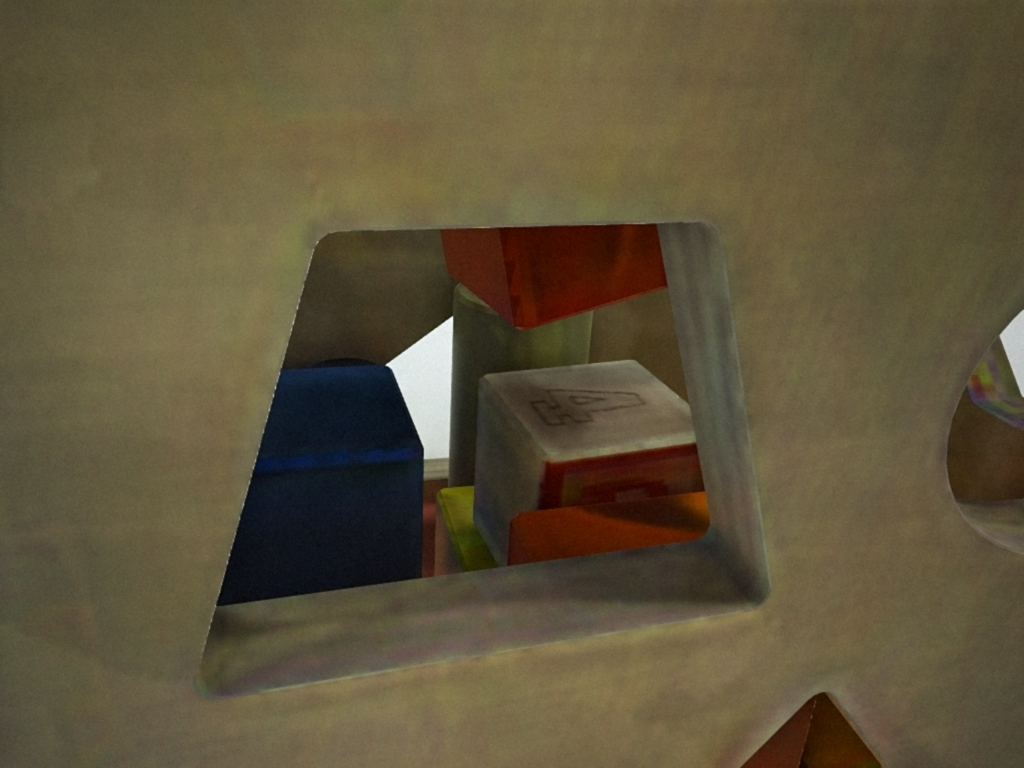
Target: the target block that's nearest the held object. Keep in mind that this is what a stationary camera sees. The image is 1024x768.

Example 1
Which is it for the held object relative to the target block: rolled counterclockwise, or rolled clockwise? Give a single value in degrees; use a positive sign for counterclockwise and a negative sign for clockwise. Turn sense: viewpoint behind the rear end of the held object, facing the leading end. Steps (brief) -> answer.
Across its leading end, its midline runs from (478, 302) to (656, 251)
Matched to the target block, that would run from (477, 301) to (658, 252)
So it's rolled about 2° counterclockwise
So: +2
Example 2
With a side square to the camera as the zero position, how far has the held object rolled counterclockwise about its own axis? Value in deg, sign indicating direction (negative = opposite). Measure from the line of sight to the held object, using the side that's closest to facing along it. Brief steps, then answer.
Across its leading end, its midline runs from (478, 302) to (656, 251)
Square to the camera, that would run from (472, 288) to (669, 262)
So it's rolled about 24° counterclockwise
So: +24
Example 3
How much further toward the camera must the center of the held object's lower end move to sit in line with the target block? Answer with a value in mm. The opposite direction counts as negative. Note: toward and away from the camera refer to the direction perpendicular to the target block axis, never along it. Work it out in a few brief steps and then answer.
Leading end at (570, 276), target block at (563, 405)
Gap along the axis ≈ 19.7 mm
Pushed straight on, it lands at (559, 397)
Its miss has a component of 7.8 px away from the camera
Scale that way ≈ 2.75 px/mm
Offset = 7.8 / 2.75 = 2.8 mm
So: +2.8
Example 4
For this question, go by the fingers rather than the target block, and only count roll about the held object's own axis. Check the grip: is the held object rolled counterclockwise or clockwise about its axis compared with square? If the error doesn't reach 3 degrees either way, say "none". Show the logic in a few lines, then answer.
Across its leading end, its midline runs from (478, 302) to (656, 251)
Square in the fingers, that would run from (474, 297) to (663, 255)
So it's rolled about 9° counterclockwise
So: counterclockwise
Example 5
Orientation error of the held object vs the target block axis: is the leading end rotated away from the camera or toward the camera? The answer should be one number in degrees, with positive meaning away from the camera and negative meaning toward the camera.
+4
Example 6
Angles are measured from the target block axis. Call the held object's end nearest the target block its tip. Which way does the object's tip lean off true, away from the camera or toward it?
Away
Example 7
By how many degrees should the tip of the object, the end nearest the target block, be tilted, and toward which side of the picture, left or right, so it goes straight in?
11° to the left
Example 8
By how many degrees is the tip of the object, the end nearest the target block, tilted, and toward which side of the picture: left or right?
11° to the right
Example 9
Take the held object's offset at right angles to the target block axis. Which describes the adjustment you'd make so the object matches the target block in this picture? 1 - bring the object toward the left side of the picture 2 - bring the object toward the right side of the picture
2
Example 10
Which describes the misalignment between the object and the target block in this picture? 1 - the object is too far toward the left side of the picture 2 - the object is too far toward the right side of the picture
1
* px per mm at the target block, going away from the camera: 2.8
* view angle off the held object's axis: 70 degrees
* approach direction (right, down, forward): [-0.06, 0.91, 0.41]
